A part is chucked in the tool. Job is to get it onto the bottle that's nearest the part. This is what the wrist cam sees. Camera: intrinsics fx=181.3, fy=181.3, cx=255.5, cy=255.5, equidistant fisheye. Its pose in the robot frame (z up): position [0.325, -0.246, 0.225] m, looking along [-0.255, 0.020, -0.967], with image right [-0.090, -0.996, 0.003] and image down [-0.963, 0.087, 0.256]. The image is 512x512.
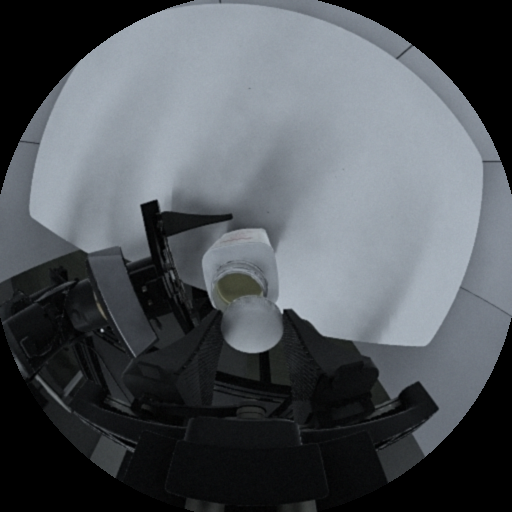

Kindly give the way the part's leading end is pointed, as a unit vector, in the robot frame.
[-0.02, 0.01, -1.00]

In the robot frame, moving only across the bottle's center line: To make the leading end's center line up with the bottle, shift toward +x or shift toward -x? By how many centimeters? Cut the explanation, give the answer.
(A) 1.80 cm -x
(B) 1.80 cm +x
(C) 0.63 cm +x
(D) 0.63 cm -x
B

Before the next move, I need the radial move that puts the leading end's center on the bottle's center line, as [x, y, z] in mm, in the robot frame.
[18.0, 7.7, 0.0]

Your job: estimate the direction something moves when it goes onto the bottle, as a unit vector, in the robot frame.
[0.00, 0.00, -1.00]

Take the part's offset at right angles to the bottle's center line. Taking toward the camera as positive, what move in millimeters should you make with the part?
16.2 mm

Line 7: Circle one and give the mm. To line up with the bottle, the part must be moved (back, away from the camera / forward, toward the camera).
Forward, toward the camera, 16.2 mm
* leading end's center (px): (252, 321)
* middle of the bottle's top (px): (237, 296)
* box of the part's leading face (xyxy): [223, 294, 282, 343]
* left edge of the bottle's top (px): (210, 293)
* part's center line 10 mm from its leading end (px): (252, 330)
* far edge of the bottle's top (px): (236, 319)
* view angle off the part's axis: 34°
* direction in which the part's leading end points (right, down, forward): [-0.01, -0.23, 0.97]
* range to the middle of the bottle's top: 11.7 cm
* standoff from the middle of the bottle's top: 0.26 cm
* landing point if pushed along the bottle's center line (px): (252, 319)
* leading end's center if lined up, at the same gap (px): (237, 298)
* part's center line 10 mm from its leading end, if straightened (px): (252, 330)
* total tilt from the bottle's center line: 1°
